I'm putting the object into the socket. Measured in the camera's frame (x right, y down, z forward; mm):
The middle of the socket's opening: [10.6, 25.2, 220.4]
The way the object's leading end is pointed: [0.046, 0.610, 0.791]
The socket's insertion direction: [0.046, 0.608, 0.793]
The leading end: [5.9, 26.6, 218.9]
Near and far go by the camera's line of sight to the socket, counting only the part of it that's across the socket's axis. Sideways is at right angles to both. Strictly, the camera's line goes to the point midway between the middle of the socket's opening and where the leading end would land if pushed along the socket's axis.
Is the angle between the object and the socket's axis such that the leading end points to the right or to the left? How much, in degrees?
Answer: 0°
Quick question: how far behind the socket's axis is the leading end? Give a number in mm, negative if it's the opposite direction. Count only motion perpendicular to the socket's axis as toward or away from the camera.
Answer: -2.0
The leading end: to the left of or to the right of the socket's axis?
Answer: Left
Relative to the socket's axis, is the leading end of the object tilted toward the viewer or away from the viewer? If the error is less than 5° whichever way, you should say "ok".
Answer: ok
